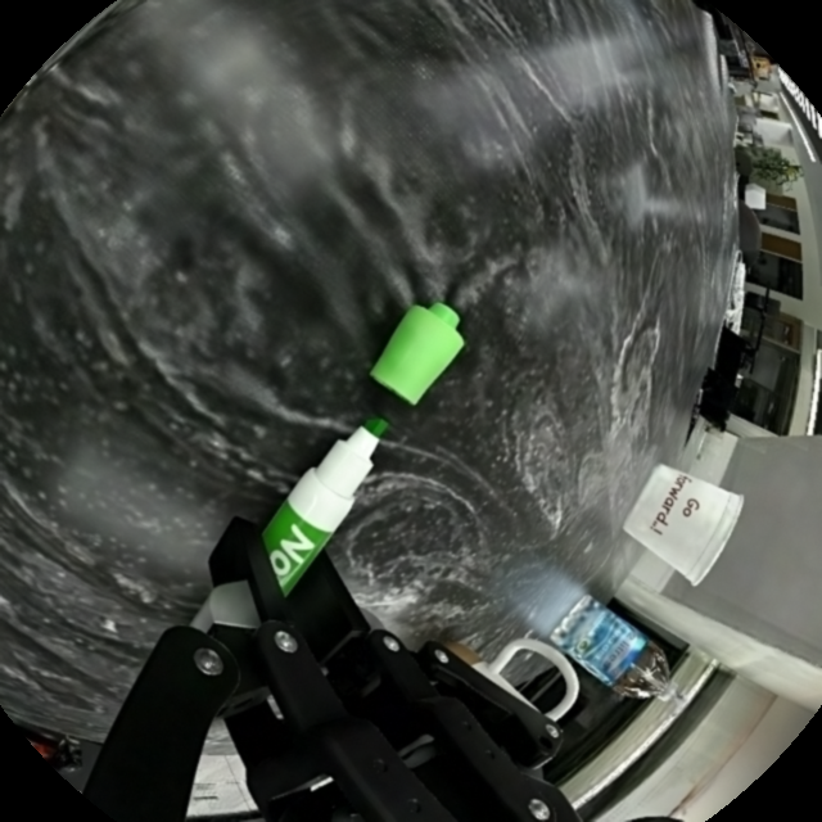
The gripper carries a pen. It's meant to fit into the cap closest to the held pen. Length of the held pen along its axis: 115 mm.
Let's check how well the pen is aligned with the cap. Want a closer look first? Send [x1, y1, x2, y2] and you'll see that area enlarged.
[300, 350, 460, 510]
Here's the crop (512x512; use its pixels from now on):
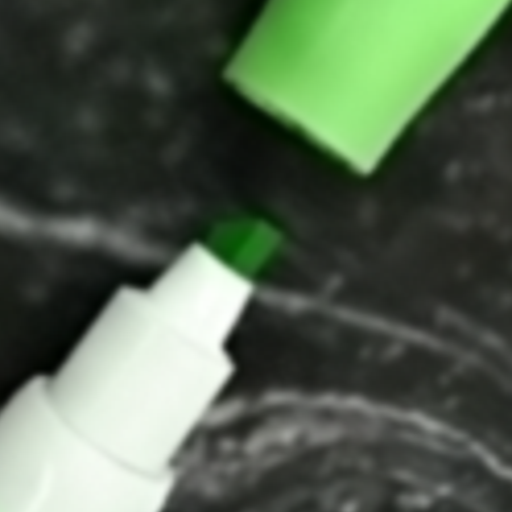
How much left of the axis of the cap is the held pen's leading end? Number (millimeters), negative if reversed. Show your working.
Leading end at [264, 221], cap at [293, 126]
Gap along the axis ≈ 8.3 mm
Pushed straight in, it lands at [319, 142]
Its miss has a component of 30.0 px right
Scale that way ≈ 11.5 px/mm
Offset = 30.0 / 11.5 = 2.6 mm
=> -2.6
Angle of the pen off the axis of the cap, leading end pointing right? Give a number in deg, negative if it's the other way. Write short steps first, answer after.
Leading end at [264, 221]
20 mm back along its center line: [129, 405]
If it were straight, that would be at [135, 409]
The difference has a component of 7.6 px left
At about 11.46 px/mm, that's 7.6 / 11.46 = 0.7 mm
Its back end leans asin(0.7 / 20) = 2° that way, so its leading end points right
=> 2
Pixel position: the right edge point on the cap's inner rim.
[353, 168]
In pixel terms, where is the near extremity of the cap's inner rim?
[295, 122]
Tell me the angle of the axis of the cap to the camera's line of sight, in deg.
87°
